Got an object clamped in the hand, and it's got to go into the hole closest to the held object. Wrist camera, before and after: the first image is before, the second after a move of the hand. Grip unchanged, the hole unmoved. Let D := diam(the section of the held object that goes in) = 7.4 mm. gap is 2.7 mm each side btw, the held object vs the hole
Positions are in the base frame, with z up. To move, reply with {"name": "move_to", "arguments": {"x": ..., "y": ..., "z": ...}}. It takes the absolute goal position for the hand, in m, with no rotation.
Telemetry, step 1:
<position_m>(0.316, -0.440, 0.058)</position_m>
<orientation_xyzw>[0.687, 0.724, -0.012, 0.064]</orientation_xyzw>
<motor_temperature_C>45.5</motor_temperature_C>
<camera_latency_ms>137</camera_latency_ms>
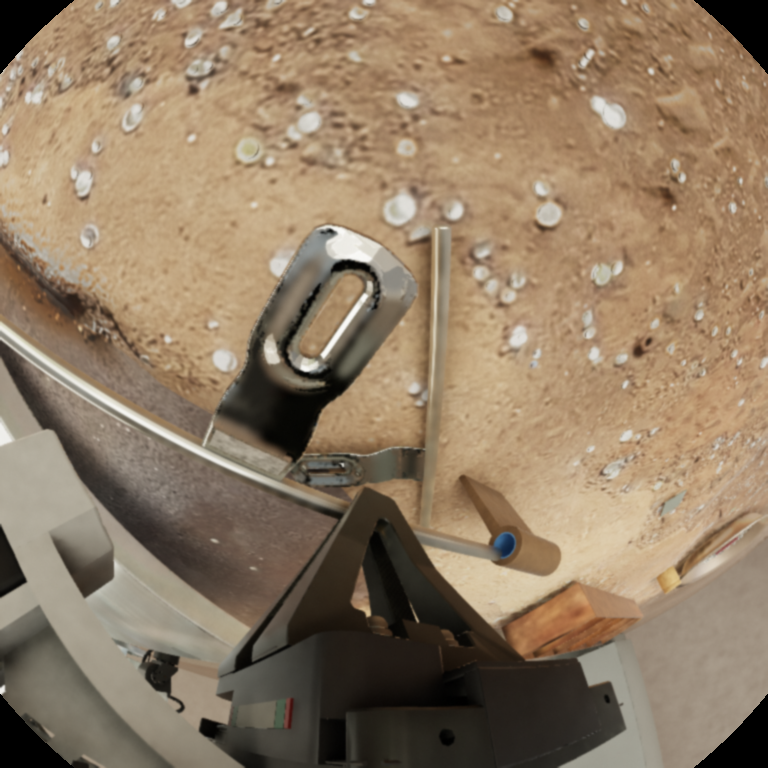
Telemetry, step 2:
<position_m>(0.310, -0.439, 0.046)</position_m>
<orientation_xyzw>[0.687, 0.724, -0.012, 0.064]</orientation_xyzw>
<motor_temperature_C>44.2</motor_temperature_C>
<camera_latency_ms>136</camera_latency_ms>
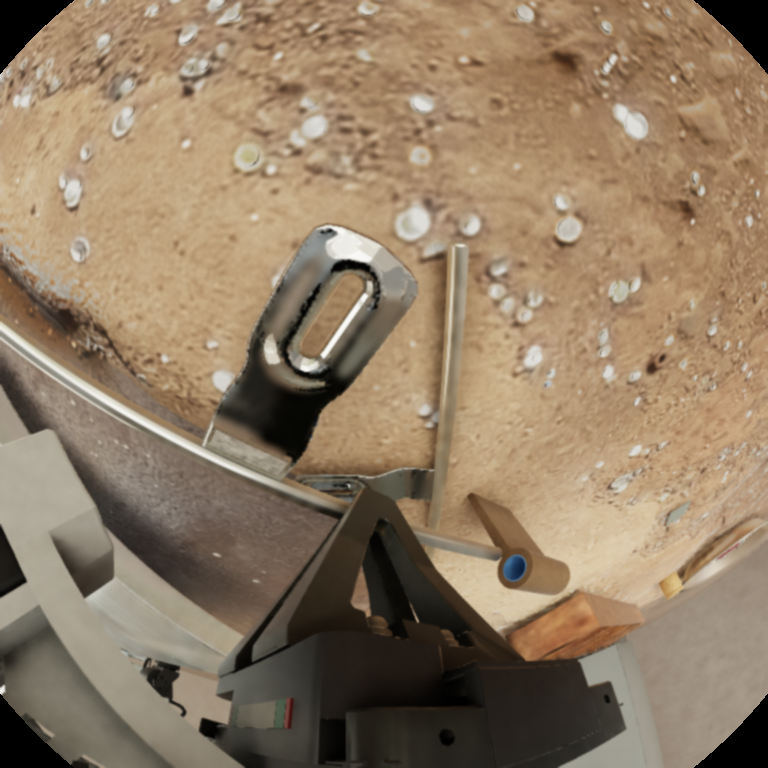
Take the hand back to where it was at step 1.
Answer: {"name": "move_to", "arguments": {"x": 0.316, "y": -0.440, "z": 0.058}}
